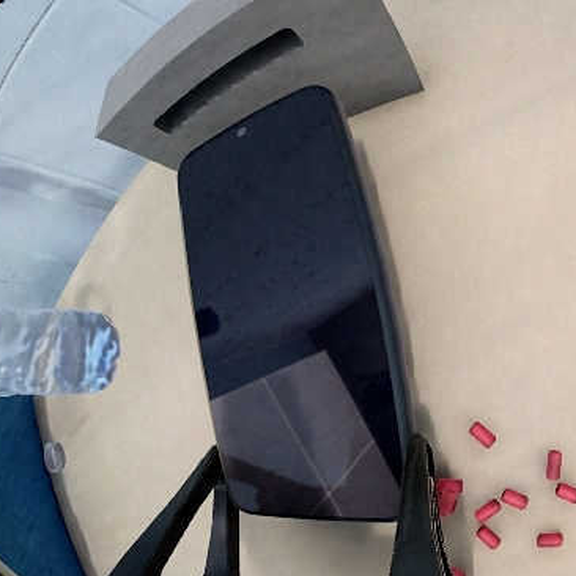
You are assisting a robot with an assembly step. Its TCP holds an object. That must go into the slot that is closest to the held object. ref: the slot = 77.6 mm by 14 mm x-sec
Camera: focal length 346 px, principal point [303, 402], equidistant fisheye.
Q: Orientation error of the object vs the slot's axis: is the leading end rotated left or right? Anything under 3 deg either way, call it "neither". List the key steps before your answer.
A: Leading end at [248, 123]
50 mm back along its center line: [266, 221]
If it were straight, that would be at [262, 215]
The difference has a component of 3.6 px right
At about 2.8 px/mm, that's 3.6 / 2.8 = 1.3 mm
Its tail end leans asin(1.3 / 50) = 1° that way, so its leading end points left
=> neither
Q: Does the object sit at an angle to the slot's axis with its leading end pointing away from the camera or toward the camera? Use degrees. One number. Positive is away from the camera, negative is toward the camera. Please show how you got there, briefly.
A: If it were straight, the object would be seen about 42° from end-on
It's seen about 49° from end-on
Its tail end leans 49 - 42 = 7° away from the camera, so its leading end points toward the camera
=> -7
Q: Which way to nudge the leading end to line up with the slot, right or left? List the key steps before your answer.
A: Leading end at [248, 123], slot at [221, 82]
Gap along the axis ≈ 22.3 mm
Pushed straight in, it lands at [244, 94]
Its miss has a component of 22.1 px right
Scale that way ≈ 2.3 px/mm
Offset = 22.1 / 2.3 = 9.6 mm
=> left
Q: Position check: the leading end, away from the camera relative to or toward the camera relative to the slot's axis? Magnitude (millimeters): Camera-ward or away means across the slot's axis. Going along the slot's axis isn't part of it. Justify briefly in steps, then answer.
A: Leading end at [248, 123], slot at [221, 82]
Gap along the axis ≈ 22.3 mm
Pushed straight in, it lands at [244, 94]
Its miss has a component of 15.0 px away from the camera
Scale that way ≈ 1.61 px/mm
Offset = 15.0 / 1.61 = 9.3 mm
=> away, 9.3 mm
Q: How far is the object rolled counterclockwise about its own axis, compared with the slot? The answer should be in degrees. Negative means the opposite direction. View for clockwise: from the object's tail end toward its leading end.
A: -1
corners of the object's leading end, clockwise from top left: [181, 155], [313, 80], [328, 96], [199, 163]
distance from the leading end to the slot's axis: 13.4 mm
